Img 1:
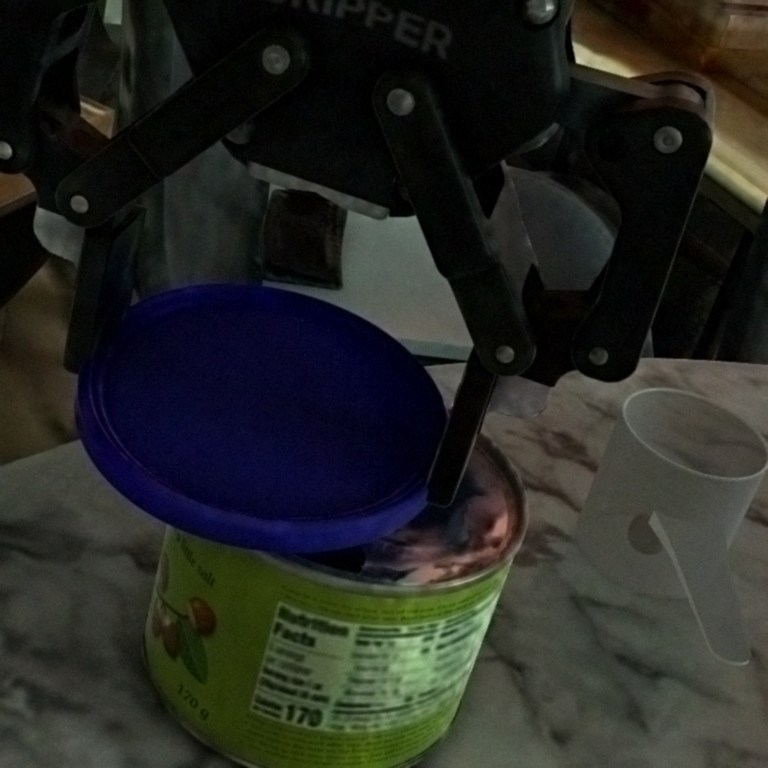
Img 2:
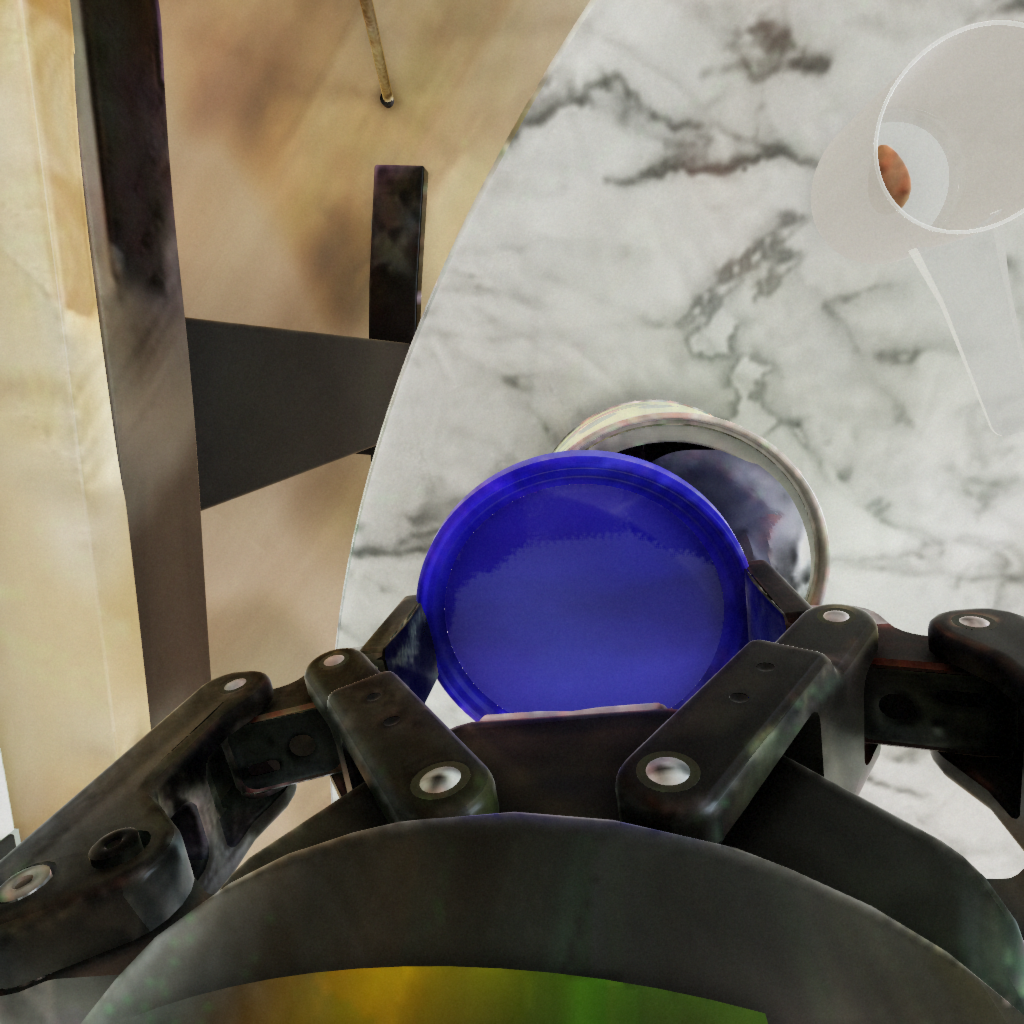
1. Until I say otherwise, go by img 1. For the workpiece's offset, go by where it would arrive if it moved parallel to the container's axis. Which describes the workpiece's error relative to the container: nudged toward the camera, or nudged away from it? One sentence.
It's nudged toward the camera.
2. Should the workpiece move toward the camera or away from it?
away
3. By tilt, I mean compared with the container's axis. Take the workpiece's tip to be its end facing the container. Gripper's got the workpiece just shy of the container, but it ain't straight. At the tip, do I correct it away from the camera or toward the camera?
Toward
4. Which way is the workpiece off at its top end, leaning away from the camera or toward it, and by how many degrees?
Toward the camera, 6°
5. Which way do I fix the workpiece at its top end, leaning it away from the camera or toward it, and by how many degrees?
Away from the camera, 6°
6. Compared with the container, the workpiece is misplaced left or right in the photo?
Left
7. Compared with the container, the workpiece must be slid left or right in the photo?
Right
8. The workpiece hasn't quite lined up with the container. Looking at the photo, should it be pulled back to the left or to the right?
It should be pulled back to the right.
